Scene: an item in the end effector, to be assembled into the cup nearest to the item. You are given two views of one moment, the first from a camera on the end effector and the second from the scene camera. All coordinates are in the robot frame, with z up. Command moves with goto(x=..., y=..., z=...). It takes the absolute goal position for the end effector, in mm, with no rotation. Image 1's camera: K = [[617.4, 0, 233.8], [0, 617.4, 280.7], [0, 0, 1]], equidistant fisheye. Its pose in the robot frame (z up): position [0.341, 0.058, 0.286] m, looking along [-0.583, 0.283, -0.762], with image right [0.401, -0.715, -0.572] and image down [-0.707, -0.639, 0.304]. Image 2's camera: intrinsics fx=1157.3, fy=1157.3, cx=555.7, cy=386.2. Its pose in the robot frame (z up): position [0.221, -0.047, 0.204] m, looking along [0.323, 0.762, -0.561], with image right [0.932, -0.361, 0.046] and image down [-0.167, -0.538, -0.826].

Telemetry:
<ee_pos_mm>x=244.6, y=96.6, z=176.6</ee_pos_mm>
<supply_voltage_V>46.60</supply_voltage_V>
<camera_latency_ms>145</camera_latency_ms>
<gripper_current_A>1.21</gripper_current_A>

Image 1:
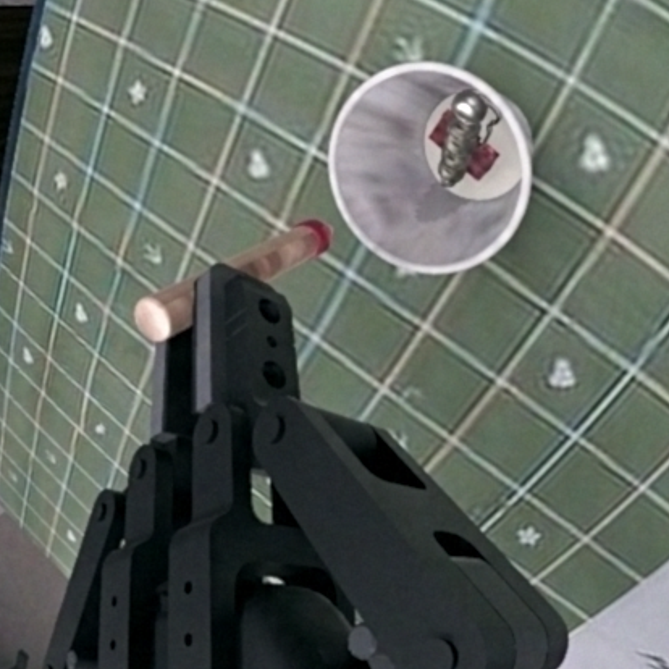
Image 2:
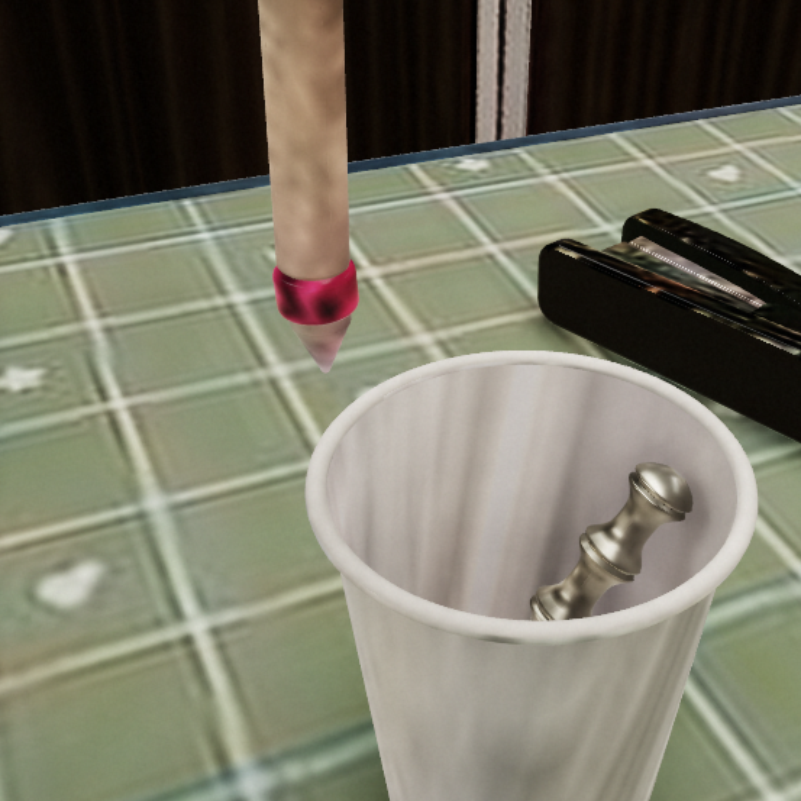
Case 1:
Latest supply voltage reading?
46.60 V
